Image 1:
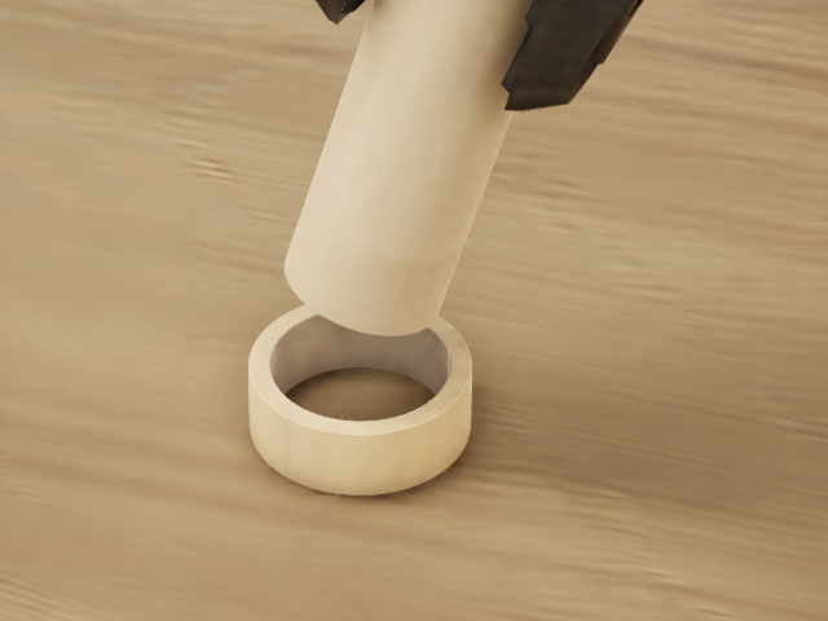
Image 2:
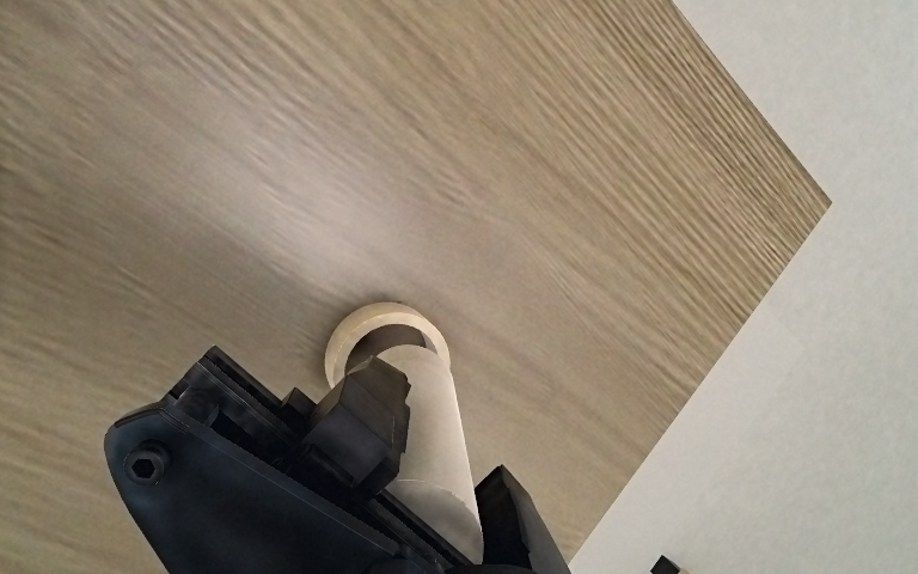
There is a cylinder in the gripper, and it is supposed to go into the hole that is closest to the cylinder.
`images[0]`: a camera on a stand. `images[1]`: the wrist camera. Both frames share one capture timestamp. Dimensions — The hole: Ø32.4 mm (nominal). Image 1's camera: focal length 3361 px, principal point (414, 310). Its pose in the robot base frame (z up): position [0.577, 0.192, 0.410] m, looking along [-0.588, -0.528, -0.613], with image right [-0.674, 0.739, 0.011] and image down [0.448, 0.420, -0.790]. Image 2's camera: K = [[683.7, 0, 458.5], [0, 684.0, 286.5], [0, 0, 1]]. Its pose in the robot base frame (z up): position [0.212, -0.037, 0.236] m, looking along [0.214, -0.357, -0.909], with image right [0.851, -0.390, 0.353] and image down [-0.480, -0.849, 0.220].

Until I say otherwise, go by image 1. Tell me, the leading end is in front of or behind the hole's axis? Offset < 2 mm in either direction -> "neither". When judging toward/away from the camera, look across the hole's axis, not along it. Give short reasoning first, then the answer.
Image 1: leading end at (361, 287), hole at (360, 362)
Image 2: leading end at (407, 389), hole at (393, 371)
Let g be the gap along the axis, d the offset away from image 1's camera, and s the offset to the right in image 1
s ≈ 0.2 mm
In image 1 it looks 13.5 mm out along the axis: 0.78 g + 0.63 d = 13.5
In image 2 it looks -0.1 mm across the axis (right is positive): -0.84 d - 0.55 s = -0.1
Solving: g = 17.3 mm, d = 0.0 mm
Answer: neither

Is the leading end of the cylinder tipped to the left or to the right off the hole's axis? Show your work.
Leading end at (361, 287)
50 mm back along its center line: (445, 54)
If it were straight, that would be at (362, 53)
The difference has a component of 83.3 px to the right
At about 5.87 px/mm, that's 83.3 / 5.87 = 14.2 mm
Its back end leans asin(14.2 / 50) = 16° that way, so its leading end points to the left
Answer: left

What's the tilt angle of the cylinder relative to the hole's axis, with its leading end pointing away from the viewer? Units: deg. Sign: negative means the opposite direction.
-4
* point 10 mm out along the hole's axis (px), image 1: (360, 319)
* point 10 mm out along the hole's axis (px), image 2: (401, 381)
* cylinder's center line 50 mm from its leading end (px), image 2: (406, 458)
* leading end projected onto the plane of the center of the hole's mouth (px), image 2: (392, 371)
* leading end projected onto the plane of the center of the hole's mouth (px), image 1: (361, 362)
